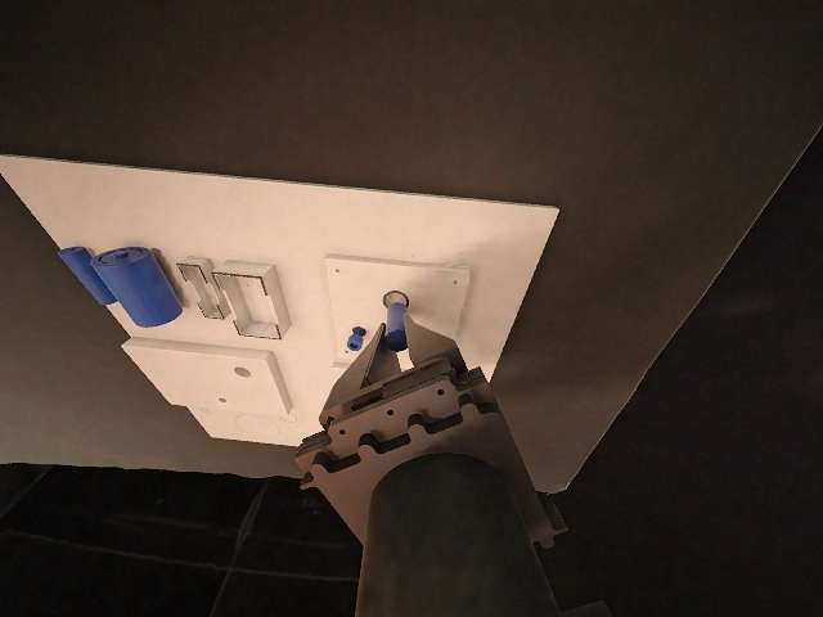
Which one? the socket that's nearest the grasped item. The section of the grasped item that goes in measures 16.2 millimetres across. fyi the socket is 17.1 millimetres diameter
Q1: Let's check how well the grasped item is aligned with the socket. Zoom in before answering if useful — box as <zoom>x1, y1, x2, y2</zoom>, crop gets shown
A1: <zoom>320, 280, 450, 410</zoom>
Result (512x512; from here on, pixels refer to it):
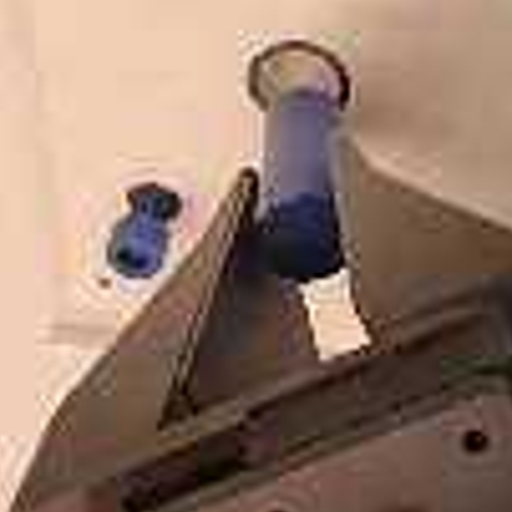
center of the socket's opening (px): (298, 84)
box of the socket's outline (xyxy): [257, 50, 339, 117]
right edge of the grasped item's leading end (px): (342, 129)
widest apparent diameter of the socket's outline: 83 px
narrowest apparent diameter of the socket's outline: 66 px
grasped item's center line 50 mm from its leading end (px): (307, 242)
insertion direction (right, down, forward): [0.07, -0.60, 0.80]
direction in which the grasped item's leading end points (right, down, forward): [-0.06, -0.37, 0.93]
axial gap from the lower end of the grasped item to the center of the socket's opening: 6 mm
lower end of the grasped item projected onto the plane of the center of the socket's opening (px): (307, 106)
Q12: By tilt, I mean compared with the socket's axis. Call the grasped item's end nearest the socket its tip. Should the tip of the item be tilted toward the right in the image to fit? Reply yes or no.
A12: yes
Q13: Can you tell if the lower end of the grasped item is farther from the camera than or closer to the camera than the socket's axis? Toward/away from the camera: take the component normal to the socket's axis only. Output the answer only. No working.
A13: farther
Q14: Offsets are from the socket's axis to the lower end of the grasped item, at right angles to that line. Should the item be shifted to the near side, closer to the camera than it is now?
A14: Yes
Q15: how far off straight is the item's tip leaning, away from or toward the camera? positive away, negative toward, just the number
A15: +16°
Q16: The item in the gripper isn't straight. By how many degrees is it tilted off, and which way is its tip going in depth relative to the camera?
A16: 16°, tip away from the camera
